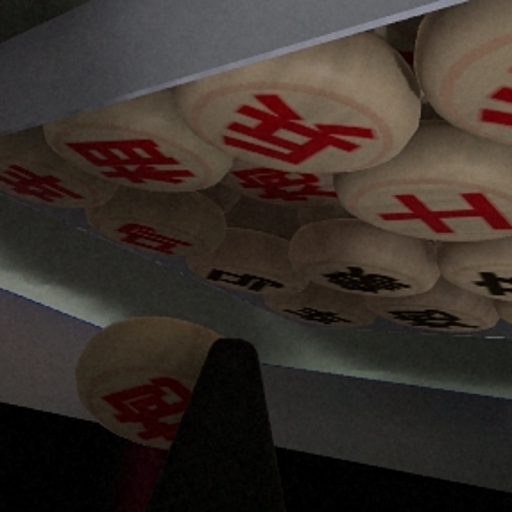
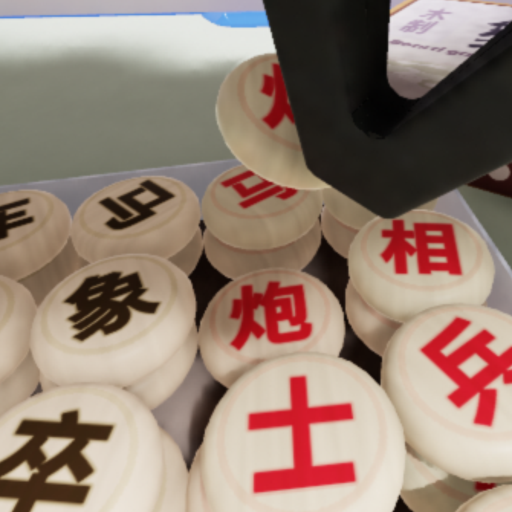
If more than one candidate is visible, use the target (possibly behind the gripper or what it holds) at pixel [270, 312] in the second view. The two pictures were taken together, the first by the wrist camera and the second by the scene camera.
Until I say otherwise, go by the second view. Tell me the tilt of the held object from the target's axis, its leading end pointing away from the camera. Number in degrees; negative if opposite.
20

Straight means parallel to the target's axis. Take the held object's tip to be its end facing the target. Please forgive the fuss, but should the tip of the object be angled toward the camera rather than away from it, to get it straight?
Yes

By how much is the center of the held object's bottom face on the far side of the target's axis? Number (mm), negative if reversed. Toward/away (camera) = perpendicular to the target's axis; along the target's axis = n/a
10.2

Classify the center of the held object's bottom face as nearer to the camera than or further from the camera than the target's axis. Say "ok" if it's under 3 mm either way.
Further

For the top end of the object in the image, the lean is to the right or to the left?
right
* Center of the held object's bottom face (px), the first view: (171, 362)
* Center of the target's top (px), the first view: (282, 184)
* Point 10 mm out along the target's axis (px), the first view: (273, 242)
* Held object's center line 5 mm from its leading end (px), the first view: (165, 392)
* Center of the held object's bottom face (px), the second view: (291, 133)
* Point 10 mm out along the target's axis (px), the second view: (265, 271)
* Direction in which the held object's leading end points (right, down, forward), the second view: [-0.33, 0.64, 0.70]
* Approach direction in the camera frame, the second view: [0.04, 0.86, 0.51]
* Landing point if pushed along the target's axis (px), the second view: (301, 268)
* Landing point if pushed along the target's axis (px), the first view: (209, 174)

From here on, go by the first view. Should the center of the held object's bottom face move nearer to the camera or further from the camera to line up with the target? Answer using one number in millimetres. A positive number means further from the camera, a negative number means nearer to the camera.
-1.6

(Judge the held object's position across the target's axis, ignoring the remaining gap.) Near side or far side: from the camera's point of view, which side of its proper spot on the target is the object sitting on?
Far side
